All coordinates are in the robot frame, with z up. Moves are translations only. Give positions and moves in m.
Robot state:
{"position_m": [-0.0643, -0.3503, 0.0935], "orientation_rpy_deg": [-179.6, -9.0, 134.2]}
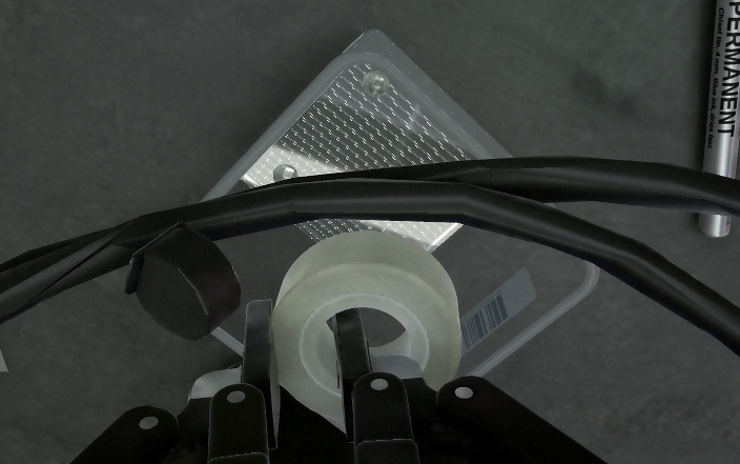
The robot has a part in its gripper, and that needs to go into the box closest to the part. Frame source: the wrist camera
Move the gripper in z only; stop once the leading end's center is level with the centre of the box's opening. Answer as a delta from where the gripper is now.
[0.0000, 0.0000, -0.0050]
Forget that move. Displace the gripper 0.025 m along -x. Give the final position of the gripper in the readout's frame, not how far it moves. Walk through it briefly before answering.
Now at [-0.0643, -0.3503, 0.0935]
Move by [-0.0250, 0.0000, 0.0000]
x: -0.0643 - 0.0250 = -0.0893
y: -0.3503 + 0.0000 = -0.3503
z: 0.0935 + 0.0000 = 0.0935
So: [-0.0893, -0.3503, 0.0935]
